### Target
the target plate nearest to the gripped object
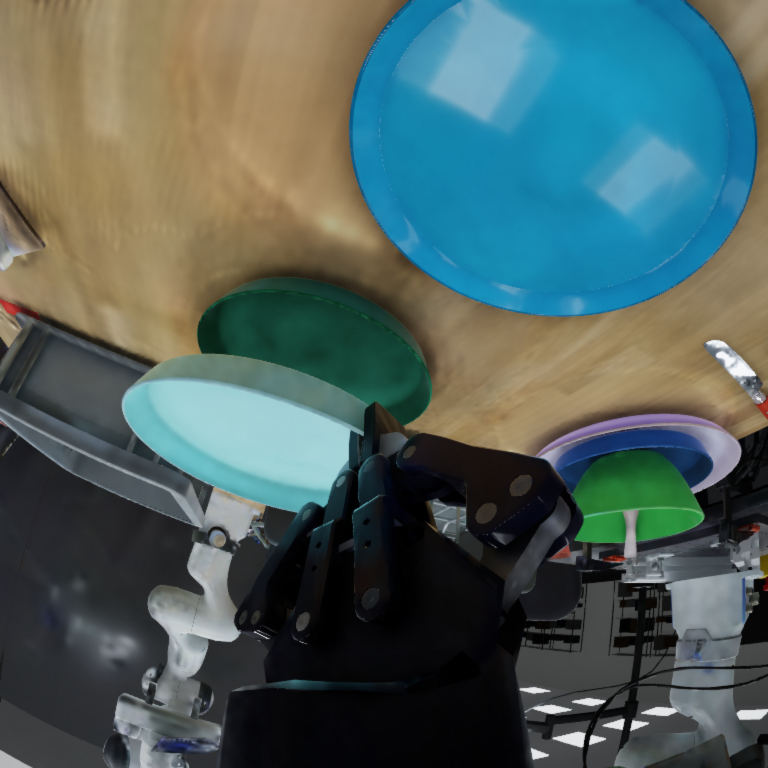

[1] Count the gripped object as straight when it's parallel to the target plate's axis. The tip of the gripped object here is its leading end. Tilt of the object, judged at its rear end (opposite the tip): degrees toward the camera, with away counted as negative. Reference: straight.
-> 3°

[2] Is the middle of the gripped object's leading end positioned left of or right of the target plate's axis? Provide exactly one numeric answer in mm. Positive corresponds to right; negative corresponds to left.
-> -10.5

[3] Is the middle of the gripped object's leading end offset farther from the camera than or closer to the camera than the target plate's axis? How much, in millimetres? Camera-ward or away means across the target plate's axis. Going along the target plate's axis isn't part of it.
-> closer, 27.7 mm

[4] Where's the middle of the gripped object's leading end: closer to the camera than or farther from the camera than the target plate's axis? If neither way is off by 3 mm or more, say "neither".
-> closer

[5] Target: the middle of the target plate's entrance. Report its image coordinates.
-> (309, 377)

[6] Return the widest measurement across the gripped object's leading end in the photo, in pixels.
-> 271 px

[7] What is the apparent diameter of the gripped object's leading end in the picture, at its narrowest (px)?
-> 112 px

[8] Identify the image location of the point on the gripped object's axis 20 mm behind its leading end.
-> (265, 466)

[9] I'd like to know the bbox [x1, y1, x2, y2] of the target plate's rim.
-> [199, 293, 428, 431]

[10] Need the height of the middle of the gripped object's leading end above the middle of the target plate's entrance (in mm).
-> 63.1 mm

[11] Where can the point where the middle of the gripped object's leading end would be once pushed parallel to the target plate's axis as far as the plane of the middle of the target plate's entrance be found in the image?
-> (301, 354)
